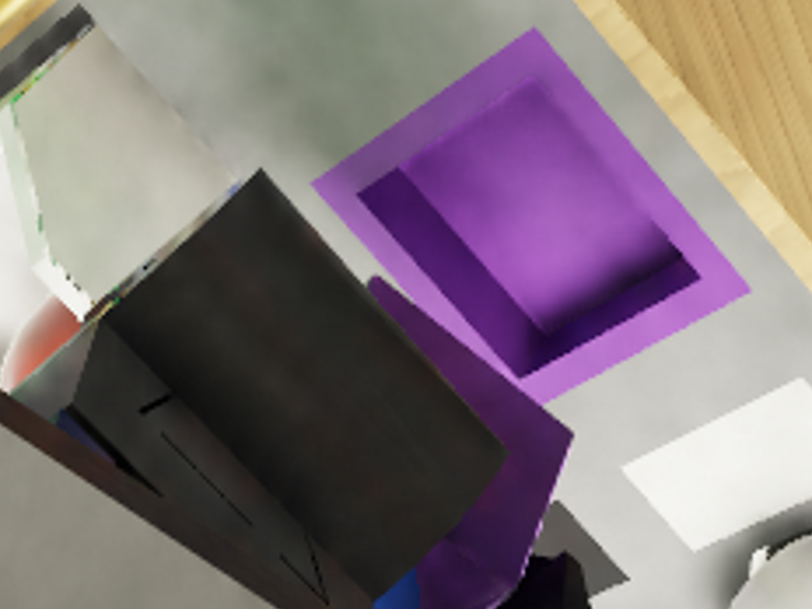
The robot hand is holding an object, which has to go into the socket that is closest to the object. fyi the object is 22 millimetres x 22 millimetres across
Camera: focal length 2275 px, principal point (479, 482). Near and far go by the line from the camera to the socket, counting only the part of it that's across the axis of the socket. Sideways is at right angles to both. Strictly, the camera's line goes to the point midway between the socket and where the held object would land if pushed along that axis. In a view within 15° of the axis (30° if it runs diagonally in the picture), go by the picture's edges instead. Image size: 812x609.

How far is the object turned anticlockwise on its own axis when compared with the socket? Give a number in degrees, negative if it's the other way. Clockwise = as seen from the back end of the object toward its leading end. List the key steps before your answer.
Across its leading end, its midline runs from (303, 347) to (502, 504)
Matched to the socket, that would run from (319, 333) to (485, 516)
So it's rolled about 11° anticlockwise
So: 11

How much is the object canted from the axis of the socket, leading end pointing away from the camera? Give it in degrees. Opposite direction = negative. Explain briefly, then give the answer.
Leading end at (404, 426)
10 mm back along its center line: (371, 493)
If it were straight, that would be at (357, 497)
The difference has a component of 10.3 px nearer to the camera
At about 8.32 px/mm, that's 10.3 / 8.32 = 1.2 mm
Its back end leans asin(1.2 / 10) = 7° that way, so its leading end points further from the camera
So: 7

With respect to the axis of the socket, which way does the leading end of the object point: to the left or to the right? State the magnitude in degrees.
Left, 4 deg
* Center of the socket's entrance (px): (526, 236)
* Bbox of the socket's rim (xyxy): [355, 73, 704, 381]
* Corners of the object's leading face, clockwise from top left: (376, 268), (580, 432), (429, 571), (235, 421)
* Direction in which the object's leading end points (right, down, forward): [0.25, -0.57, 0.79]
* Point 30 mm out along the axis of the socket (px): (405, 419)
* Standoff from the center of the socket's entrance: 30.9 mm
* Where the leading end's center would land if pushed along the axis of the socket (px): (529, 236)
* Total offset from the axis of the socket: 0.3 mm
